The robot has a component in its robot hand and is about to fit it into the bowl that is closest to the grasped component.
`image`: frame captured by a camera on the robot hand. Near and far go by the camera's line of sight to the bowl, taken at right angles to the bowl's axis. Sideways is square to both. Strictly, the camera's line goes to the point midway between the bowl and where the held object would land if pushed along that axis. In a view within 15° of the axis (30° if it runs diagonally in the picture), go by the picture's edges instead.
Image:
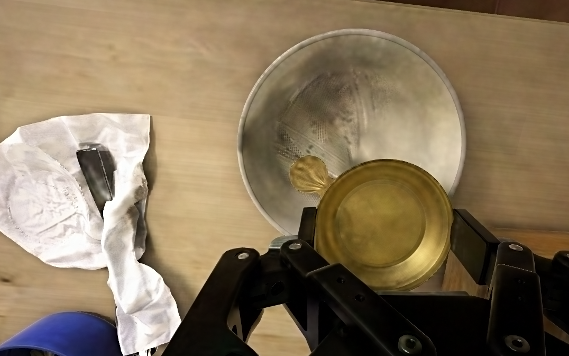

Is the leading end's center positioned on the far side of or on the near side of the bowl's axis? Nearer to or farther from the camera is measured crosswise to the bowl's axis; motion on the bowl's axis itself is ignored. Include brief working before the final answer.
Leading end at (380, 224), bowl at (353, 155)
Gap along the axis ≈ 29.2 mm
Pushed straight in, it lands at (372, 206)
Its miss has a component of 54.6 px to the far side
Scale that way ≈ 1.5 px/mm
Offset = 54.6 / 1.5 = 36.4 mm
Answer: far side
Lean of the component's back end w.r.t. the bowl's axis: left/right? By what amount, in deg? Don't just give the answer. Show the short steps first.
Leading end at (380, 224)
10 mm back along its center line: (383, 229)
If it were straight, that would be at (383, 231)
The difference has a component of 1.1 px right
At about 1.9 px/mm, that's 1.1 / 1.9 = 0.6 mm
Its back end leans asin(0.6 / 10) = 3° that way, so its leading end points left
Answer: 3° right
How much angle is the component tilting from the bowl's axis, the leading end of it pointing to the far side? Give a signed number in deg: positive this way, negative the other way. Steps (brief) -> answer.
If it were straight, the component would be seen about 26° from end-on
It's seen about 20° from end-on
Its back end leans 26 - 20 = 6° to the near side, so its leading end points to the far side
Answer: 6
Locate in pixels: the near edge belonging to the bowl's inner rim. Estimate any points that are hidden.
(303, 46)
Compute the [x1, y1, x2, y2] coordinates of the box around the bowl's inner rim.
[242, 34, 461, 252]
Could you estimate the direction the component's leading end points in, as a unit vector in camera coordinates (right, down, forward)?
[-0.02, -0.15, 0.99]
